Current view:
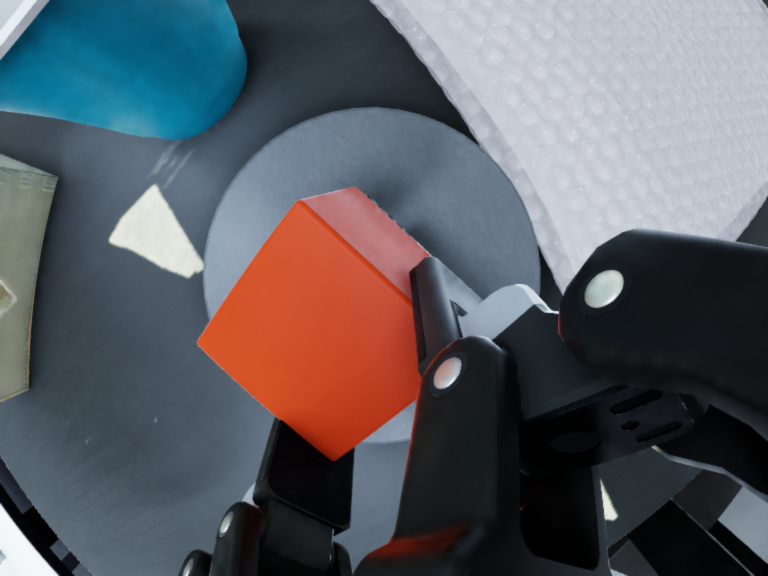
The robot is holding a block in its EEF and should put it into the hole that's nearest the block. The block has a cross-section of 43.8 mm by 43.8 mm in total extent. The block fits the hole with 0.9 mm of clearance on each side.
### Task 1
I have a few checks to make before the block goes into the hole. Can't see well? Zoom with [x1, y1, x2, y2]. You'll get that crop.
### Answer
[200, 130, 560, 490]
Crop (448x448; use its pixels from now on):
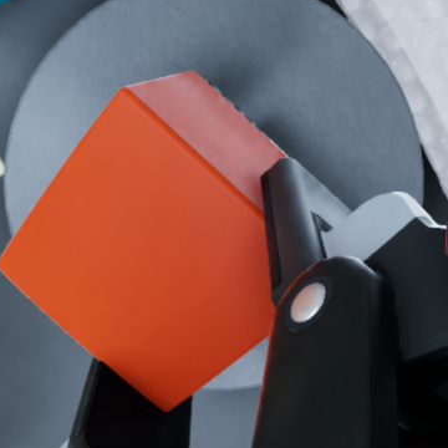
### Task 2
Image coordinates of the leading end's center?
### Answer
(201, 195)
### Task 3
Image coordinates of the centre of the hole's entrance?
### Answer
(209, 188)
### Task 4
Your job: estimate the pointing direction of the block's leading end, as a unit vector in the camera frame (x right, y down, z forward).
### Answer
[0.17, -0.31, 0.94]
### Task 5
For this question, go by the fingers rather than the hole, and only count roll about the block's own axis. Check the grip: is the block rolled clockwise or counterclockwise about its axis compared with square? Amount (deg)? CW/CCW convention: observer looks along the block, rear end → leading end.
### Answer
1.3 degrees counterclockwise
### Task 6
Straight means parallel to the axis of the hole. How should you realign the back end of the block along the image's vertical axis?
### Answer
Tilt it up
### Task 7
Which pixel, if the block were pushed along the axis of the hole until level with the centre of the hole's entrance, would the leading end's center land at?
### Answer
(206, 188)
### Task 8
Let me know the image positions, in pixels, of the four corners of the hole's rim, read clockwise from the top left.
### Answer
(207, 78), (318, 186), (212, 294), (102, 191)
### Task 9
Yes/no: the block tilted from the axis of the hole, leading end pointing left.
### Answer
No
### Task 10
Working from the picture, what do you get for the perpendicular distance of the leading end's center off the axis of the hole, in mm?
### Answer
1
